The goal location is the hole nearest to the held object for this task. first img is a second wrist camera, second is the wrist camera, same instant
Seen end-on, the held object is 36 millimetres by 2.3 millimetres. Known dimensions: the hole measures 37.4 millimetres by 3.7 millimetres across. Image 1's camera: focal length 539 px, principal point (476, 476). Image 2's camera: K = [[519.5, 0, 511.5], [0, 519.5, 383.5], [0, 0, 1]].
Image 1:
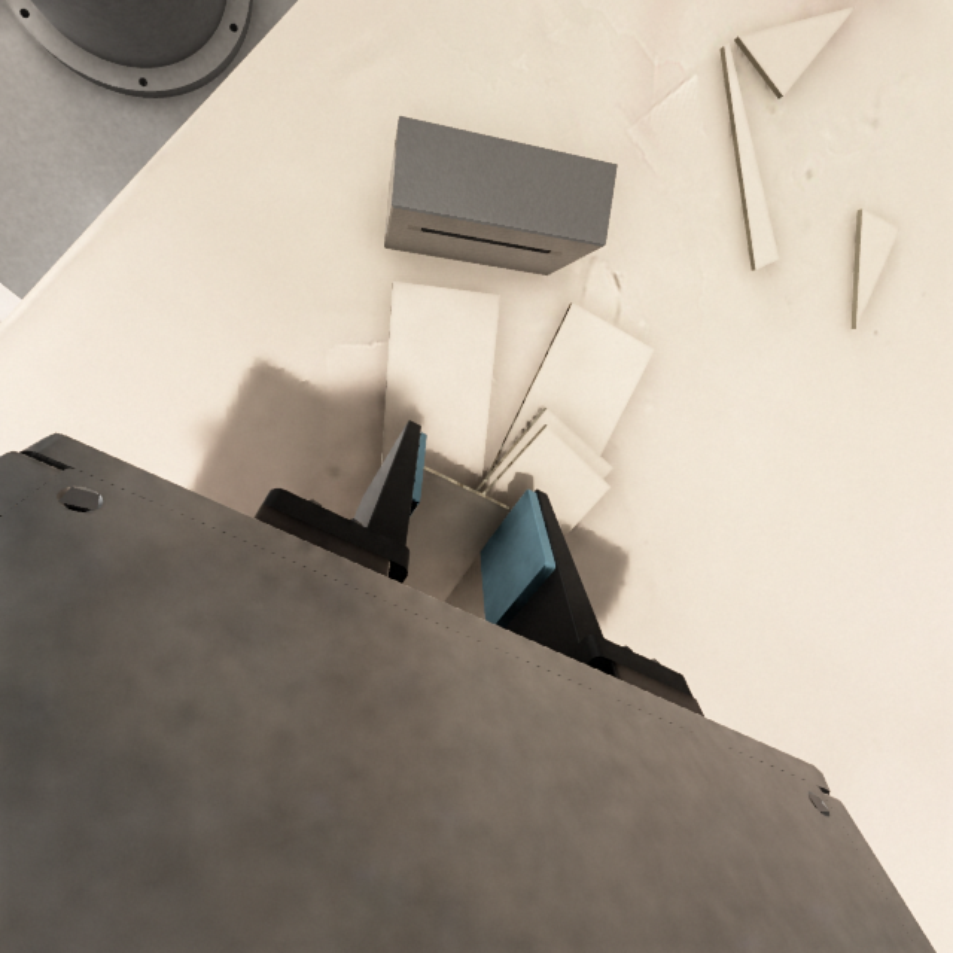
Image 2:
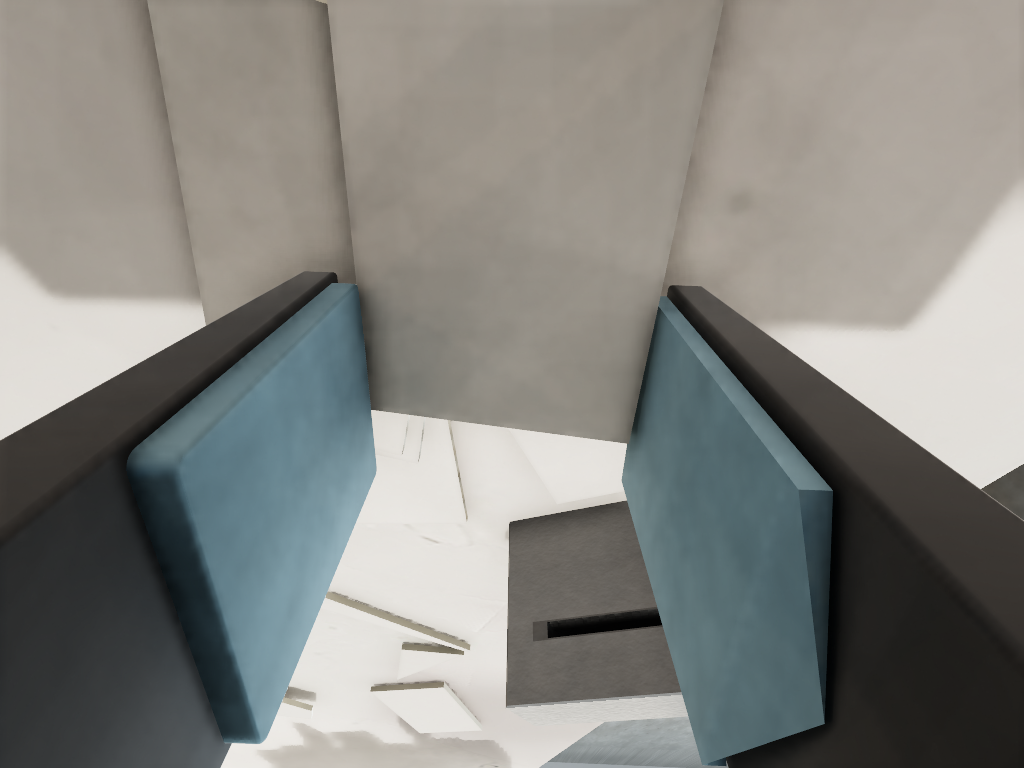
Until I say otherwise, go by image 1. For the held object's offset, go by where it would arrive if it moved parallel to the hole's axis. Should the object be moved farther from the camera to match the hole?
No
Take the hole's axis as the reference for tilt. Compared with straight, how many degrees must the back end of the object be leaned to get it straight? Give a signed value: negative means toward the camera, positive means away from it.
-12°
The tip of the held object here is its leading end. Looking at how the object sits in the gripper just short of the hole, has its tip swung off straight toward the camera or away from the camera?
Its tip has swung 12° toward the camera.
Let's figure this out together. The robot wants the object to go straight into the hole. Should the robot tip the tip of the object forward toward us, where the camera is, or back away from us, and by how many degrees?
Back away from us, 12 degrees.
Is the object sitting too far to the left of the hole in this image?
No
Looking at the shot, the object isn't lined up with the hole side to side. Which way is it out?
Right
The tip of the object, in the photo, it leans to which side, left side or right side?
right
